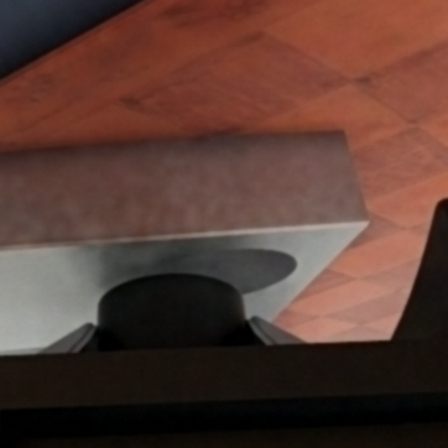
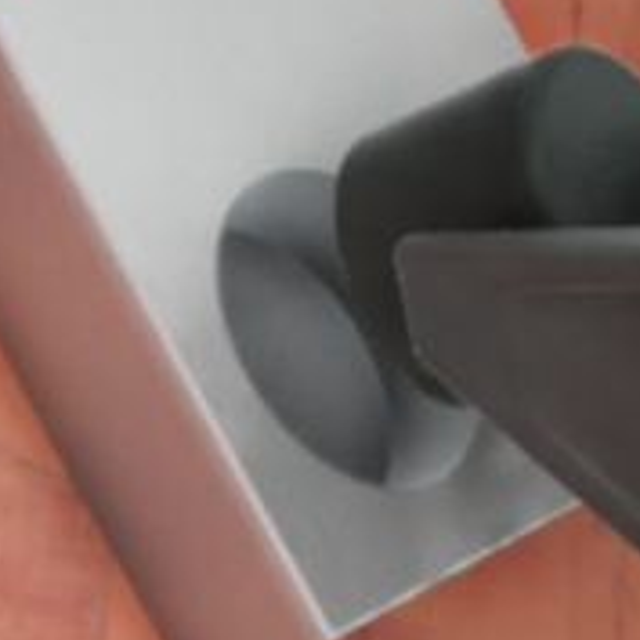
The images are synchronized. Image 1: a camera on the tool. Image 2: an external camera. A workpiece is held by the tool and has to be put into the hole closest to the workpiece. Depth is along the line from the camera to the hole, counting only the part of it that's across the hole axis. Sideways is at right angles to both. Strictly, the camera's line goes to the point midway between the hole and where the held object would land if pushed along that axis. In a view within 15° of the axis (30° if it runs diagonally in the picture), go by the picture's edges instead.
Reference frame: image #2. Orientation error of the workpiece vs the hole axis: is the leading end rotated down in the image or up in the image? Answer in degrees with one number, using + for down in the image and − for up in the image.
-8
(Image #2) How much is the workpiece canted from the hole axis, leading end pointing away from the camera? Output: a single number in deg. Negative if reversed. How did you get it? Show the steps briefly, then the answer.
If it were straight, the workpiece would be seen about 52° from end-on
It's seen about 58° from end-on
Its tail end leans 58 - 52 = 6° away from the camera, so its leading end points towards the camera
=> -6
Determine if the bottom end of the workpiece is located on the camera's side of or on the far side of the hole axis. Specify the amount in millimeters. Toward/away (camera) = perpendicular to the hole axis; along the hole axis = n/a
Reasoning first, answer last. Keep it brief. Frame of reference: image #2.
Image #2: leading end at (426, 269), hole at (351, 326)
Image #1: leading end at (171, 305), hole at (214, 278)
Let g be the gap along the axis, d the offset away from image #2's camera, and s the offset downward in image #2
s ≈ -0.8 mm
In image #2 it looks 9.0 mm out along the axis: 0.77 g + 0.64 d = 9.0
In image #1 it looks -9.3 mm across the axis (right is positive): -0.98 d + 0.19 s = -9.3
Solving: g = 3.9 mm, d = 9.3 mm
=> far side, 9.3 mm
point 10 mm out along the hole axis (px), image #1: (223, 331)
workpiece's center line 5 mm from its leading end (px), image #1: (172, 331)
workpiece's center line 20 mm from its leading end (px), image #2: (595, 198)
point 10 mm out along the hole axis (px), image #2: (421, 282)
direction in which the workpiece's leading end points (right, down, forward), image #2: [-0.74, 0.32, 0.59]
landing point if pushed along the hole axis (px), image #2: (399, 286)
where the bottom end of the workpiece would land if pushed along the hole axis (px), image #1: (168, 284)
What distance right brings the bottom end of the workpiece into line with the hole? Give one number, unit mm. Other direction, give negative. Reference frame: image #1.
9.4
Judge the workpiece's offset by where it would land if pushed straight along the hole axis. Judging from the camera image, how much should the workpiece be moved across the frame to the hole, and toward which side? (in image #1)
9.4 mm toward the right
